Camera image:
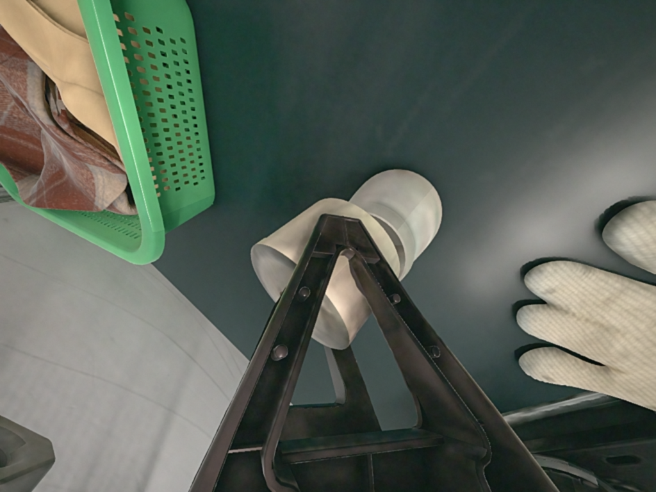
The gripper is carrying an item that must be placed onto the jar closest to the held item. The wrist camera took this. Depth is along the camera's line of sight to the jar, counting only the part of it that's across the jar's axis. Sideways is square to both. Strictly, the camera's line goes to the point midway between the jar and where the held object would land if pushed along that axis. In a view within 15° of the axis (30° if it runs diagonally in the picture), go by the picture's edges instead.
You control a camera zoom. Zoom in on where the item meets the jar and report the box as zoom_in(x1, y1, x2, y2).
zoom_in(240, 90, 460, 310)
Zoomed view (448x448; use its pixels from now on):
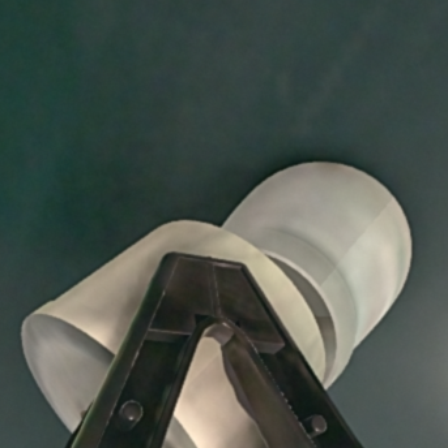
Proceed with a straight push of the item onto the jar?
No. Tilt the item's rear end 2° right and 23° towards the camera, pivoting on its leading end. Shift the item 6 mm right and 6 mm away from the camera. Then push it straight on.
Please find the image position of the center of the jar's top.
[244, 336]
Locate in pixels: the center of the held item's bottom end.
[221, 322]
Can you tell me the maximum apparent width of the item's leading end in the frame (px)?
229 px
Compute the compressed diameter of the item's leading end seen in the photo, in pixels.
132 px
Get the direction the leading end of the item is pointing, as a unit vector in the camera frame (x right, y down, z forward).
[0.64, -0.57, 0.51]
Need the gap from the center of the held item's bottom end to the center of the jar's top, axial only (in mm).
11 mm
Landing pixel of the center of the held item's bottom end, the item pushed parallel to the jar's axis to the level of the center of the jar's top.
[239, 304]
